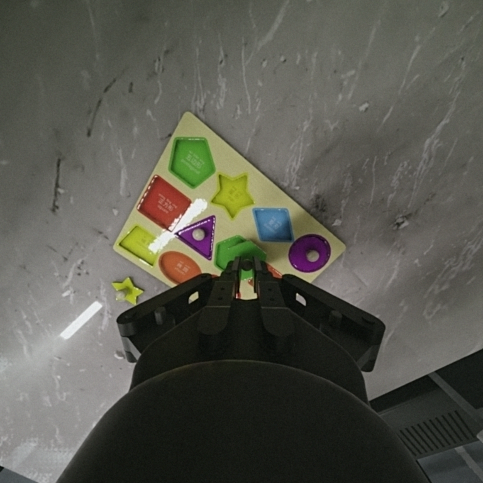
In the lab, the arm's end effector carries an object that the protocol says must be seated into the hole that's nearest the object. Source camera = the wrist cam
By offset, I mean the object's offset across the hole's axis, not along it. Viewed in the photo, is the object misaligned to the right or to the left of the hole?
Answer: Right
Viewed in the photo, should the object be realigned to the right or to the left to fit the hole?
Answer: Left
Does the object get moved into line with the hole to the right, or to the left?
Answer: left
